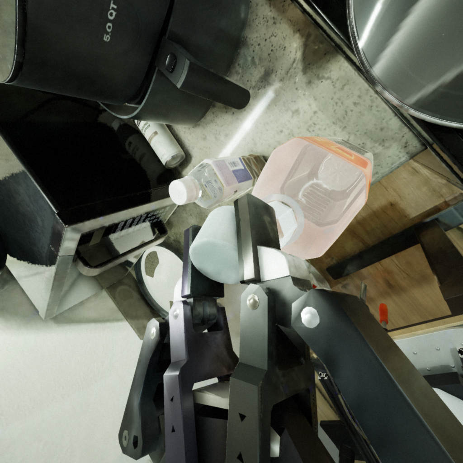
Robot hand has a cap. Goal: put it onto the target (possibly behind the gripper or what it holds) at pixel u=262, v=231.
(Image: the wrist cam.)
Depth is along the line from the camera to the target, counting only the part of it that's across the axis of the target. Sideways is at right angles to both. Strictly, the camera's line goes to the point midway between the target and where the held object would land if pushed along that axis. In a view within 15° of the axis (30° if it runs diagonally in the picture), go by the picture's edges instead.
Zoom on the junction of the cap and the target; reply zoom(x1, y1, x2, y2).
zoom(180, 150, 310, 280)
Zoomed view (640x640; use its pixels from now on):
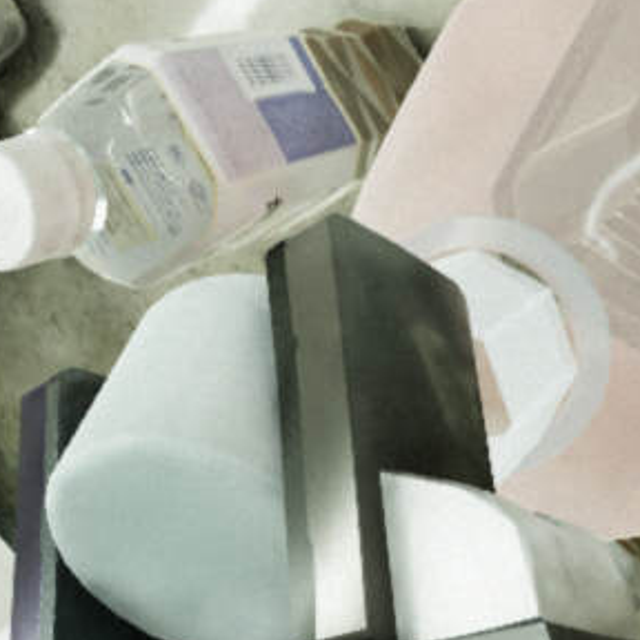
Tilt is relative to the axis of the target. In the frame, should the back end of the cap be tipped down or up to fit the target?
up
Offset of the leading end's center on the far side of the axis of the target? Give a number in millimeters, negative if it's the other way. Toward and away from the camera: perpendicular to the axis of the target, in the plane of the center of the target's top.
6
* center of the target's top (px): [407, 403]
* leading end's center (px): [269, 397]
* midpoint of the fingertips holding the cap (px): [227, 328]
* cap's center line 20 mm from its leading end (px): [207, 538]
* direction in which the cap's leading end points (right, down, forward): [0.30, -0.65, 0.70]
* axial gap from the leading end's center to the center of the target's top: 12 mm
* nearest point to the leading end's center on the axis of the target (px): [360, 441]
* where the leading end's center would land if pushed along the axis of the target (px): [321, 363]
